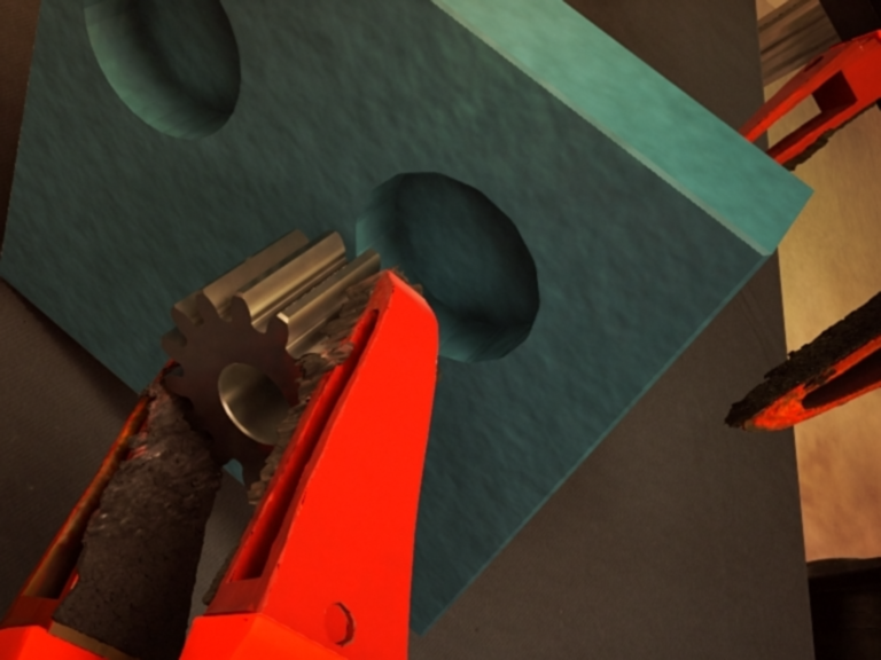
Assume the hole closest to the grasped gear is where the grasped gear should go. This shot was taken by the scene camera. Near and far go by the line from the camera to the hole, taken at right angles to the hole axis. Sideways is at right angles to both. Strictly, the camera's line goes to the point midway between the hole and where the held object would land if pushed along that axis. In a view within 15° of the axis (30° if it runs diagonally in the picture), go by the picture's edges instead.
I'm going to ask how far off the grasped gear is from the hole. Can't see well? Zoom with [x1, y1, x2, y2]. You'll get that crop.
[130, 0, 670, 540]
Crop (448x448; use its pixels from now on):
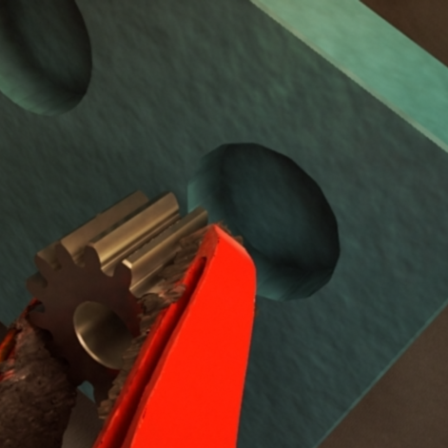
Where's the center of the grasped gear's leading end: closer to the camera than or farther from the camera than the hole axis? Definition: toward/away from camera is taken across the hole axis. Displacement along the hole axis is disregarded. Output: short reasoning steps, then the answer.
Leading end at (177, 277), hole at (260, 224)
Gap along the axis ≈ 29.8 mm
Pushed straight in, it lands at (247, 217)
Its miss has a component of 4.4 px farther from the camera
Scale that way ≈ 3.01 px/mm
Offset = 4.4 / 3.01 = 1.5 mm
Final answer: farther
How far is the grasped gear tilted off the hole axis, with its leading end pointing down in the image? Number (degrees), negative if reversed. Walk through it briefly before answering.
Leading end at (177, 277)
20 mm back along its center line: (120, 322)
If it were straight, that would be at (121, 325)
The difference has a component of 2.7 px up in the image
At about 4.9 px/mm, that's 2.7 / 4.9 = 0.6 mm
Its back end leans asin(0.6 / 20) = 2° that way, so its leading end points down in the image
Final answer: 2
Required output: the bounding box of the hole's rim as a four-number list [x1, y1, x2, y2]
[187, 143, 340, 300]
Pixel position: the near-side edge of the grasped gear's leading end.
(229, 230)
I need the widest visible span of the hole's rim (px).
177
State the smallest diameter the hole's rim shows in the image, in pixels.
130
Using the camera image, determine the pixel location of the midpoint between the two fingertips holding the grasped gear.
(155, 265)
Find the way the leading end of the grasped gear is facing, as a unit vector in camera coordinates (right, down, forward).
[0.52, -0.46, 0.72]
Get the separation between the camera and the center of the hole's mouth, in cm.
21.9 cm
